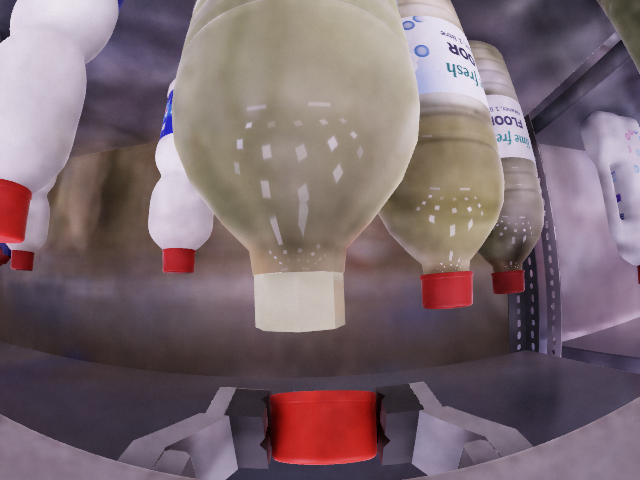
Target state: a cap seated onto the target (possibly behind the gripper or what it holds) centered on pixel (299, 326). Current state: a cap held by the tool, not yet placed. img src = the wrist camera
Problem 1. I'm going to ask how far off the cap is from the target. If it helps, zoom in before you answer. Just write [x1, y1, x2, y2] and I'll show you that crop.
[220, 270, 430, 480]
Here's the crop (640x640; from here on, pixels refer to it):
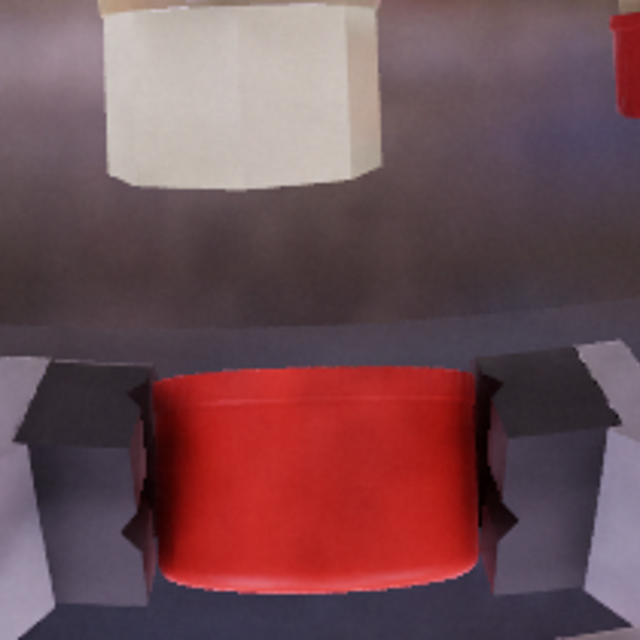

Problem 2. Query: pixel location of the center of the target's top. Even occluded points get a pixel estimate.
(243, 172)

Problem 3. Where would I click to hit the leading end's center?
(313, 387)

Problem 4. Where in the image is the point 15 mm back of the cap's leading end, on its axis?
(318, 539)

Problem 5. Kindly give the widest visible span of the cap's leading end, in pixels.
328 px

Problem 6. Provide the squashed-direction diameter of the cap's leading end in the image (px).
37 px

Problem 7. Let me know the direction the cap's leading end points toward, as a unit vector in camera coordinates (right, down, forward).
[-0.03, -0.82, 0.57]

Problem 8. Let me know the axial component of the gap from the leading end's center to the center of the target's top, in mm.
21.4 mm

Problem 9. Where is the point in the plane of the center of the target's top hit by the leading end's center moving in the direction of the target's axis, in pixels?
(305, 170)

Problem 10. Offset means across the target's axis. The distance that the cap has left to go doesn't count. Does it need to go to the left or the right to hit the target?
left

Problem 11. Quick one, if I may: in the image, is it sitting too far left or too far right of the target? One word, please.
right

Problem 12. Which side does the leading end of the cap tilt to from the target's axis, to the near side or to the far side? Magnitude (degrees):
Far side, 26°

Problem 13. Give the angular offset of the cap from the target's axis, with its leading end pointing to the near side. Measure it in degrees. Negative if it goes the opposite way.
-26

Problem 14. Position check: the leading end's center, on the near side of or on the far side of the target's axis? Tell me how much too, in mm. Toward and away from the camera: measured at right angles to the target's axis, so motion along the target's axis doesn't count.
Hard to tell from this view: somewhere between 10.0 mm to the near side and 2.0 mm to the far side. A closer look or another angle would help.

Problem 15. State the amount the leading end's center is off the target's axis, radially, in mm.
5.8 mm
